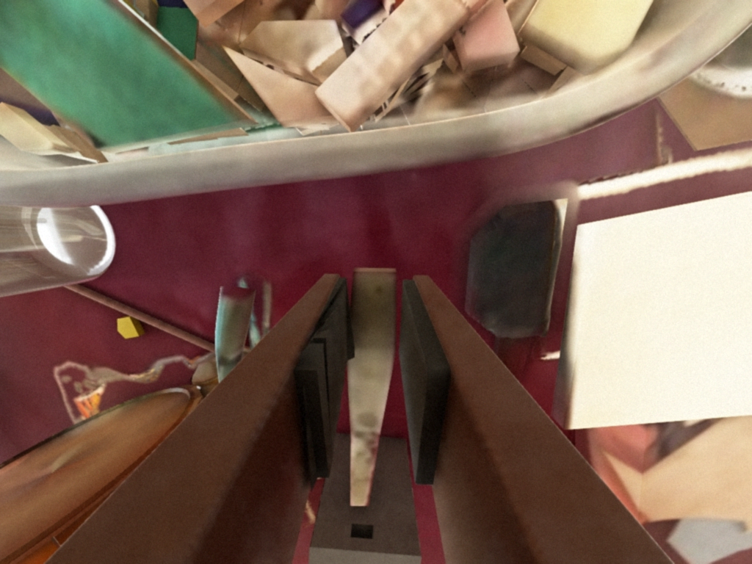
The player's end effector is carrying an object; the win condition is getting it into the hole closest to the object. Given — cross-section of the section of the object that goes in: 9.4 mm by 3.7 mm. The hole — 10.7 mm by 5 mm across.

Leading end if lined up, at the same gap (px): (364, 508)
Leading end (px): (359, 500)
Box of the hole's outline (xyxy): [350, 523, 373, 539]
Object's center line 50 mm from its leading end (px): (364, 427)

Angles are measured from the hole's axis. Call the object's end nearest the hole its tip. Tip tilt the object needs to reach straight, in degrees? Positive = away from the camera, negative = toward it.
-8°

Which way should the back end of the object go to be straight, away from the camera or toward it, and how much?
Away from the camera, 8 degrees.
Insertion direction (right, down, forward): [-0.09, 0.97, 0.21]
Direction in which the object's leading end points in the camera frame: [-0.06, 0.94, 0.35]

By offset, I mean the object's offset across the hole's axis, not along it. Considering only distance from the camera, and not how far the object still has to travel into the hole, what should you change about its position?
Move it closer to the camera

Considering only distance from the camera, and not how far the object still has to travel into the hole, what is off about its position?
It is too far from the camera

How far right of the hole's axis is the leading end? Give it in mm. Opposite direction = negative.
-2.7
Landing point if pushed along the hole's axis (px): (357, 523)
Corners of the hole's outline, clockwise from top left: (351, 523), (373, 525), (373, 539), (350, 537)

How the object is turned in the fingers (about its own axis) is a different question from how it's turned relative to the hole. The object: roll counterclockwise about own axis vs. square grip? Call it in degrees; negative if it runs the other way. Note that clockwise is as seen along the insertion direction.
1
